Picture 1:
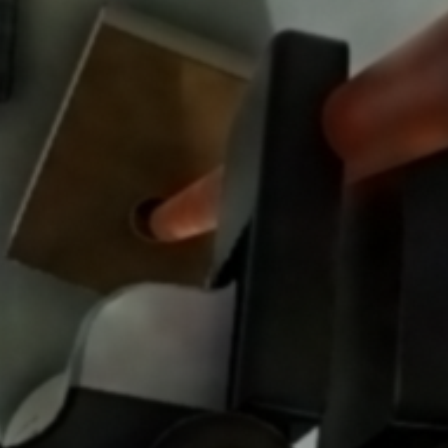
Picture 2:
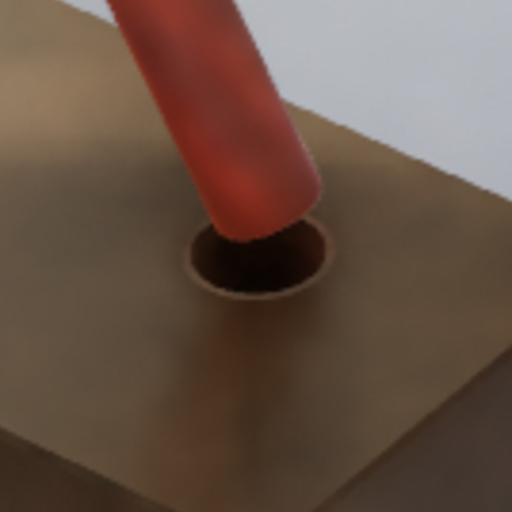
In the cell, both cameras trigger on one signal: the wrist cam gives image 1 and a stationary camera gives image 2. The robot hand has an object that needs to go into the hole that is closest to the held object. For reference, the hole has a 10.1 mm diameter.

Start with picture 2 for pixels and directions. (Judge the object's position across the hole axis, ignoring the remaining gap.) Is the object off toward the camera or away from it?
away
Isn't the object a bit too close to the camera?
No
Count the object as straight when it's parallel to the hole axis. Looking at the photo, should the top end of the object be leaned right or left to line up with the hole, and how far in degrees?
Right, 20°
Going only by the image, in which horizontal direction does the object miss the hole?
Rightward
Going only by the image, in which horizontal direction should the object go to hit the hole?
Leftward
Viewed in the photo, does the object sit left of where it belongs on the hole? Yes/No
No
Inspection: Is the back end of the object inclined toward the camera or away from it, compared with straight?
The back end is inclined 13° away from the camera.
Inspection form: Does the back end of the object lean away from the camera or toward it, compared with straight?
The back end leans 13° away from the camera.
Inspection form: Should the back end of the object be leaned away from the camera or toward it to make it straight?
The back end should be leaned 13° toward the camera.
